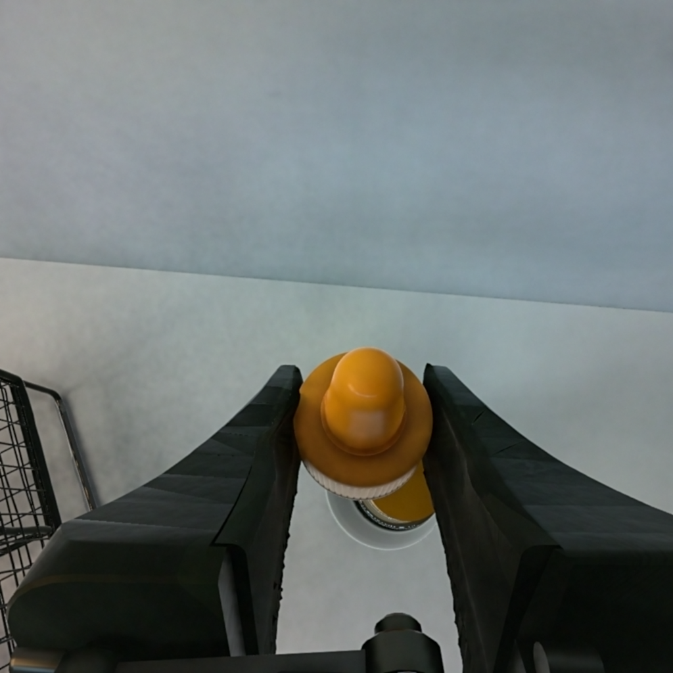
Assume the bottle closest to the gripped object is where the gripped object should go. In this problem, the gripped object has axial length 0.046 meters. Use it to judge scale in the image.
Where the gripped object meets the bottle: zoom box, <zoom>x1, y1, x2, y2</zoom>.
<zoom>200, 300, 490, 590</zoom>
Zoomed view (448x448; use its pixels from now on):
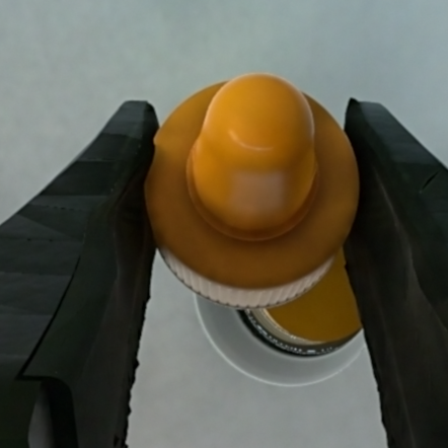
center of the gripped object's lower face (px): (247, 206)
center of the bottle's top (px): (318, 274)
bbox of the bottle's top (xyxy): [255, 210, 380, 341]
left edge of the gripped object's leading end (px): (149, 206)
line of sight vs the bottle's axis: 8°
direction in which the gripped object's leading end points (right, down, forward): [0.01, 0.40, 0.92]
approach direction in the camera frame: [0.01, 0.32, 0.95]
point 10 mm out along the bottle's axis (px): (324, 272)
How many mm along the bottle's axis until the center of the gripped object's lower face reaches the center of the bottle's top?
Can't tell exactly when looking along the axis: probably 31 to 47 mm. A look from the side would help.
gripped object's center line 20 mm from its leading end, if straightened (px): (252, 188)
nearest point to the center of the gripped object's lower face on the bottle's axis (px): (346, 267)
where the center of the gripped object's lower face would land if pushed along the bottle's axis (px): (240, 226)
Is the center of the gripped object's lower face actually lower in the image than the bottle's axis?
no
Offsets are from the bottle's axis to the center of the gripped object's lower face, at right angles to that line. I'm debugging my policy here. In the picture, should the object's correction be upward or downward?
Downward
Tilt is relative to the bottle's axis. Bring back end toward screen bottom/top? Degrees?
Toward screen bottom, 5°
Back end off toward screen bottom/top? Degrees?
Toward screen top, 5°
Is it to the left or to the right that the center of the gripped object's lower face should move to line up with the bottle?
right
